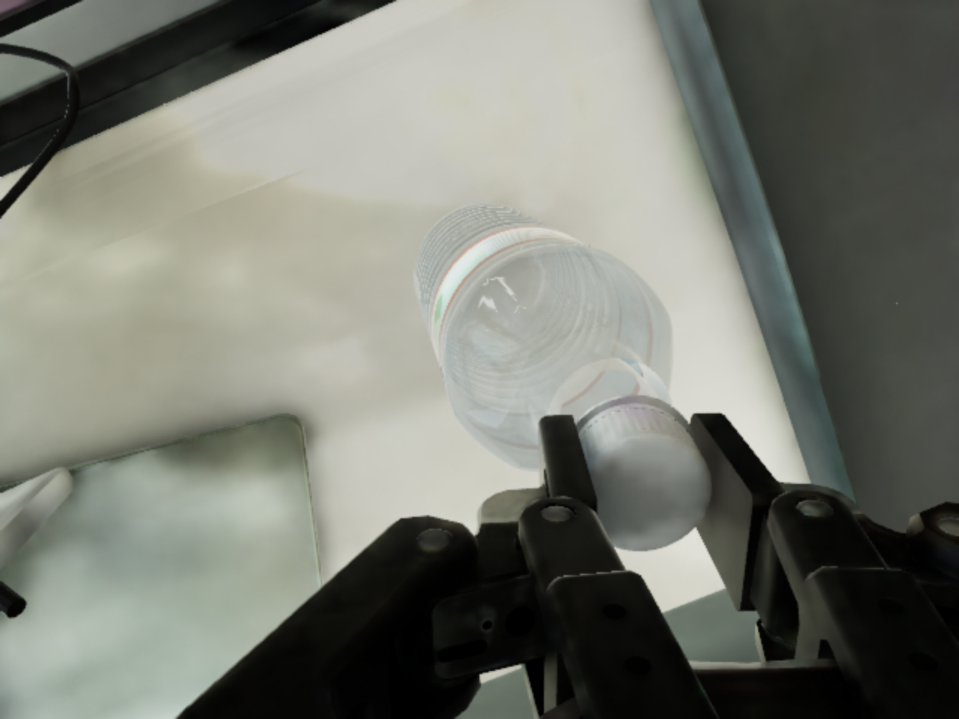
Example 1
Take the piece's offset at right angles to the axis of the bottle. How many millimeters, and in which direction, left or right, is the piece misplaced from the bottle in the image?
3.1 mm, right
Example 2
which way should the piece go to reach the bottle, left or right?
left
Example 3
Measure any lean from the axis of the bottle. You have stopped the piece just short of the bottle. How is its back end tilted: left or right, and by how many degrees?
Left, 7°
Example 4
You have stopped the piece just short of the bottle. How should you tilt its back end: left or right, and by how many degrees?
Right, 7°
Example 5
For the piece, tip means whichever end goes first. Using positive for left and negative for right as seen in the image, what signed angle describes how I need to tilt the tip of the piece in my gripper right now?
7°
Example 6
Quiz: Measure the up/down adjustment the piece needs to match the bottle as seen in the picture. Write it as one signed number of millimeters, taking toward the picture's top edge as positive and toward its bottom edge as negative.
+6.4 mm
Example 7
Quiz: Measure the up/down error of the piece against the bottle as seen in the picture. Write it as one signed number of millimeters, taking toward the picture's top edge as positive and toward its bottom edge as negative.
-6.4 mm
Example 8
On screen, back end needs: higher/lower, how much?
Higher, 4°
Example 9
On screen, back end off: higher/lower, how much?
Lower, 4°
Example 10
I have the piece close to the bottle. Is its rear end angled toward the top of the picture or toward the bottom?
Bottom
